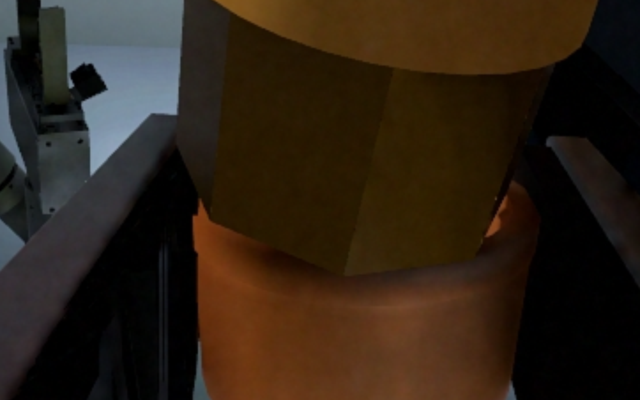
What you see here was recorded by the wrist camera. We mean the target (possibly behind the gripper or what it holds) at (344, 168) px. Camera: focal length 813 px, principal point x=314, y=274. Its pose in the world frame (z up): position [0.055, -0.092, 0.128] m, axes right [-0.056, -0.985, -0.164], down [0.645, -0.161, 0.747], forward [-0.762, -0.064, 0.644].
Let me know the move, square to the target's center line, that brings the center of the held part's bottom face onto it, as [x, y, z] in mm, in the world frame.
[7.1, 2.8, 0.0]

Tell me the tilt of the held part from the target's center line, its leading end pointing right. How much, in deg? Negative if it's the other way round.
-10.5

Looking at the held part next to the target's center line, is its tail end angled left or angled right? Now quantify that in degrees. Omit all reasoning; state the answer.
10.5° right

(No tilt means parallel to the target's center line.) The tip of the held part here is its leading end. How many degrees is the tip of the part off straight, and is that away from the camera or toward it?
14.4°, away from the camera

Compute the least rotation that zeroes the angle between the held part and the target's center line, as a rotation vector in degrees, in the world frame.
[-9, -15, 0]

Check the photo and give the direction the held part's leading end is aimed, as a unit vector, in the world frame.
[-0.26, 0.15, -0.95]

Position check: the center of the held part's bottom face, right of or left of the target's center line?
right

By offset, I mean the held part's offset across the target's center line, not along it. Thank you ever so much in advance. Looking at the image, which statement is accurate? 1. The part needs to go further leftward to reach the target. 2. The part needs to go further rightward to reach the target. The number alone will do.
1

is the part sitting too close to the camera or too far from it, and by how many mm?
too far from the camera, 7 mm
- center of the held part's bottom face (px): x=362, y=195
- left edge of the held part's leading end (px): x=193, y=185
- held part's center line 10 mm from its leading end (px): x=358, y=295
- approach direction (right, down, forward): [0.16, -0.75, -0.64]
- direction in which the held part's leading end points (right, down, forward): [0.02, -0.91, -0.42]
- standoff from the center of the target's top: 0.007 m
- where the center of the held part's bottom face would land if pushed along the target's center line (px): x=379, y=127
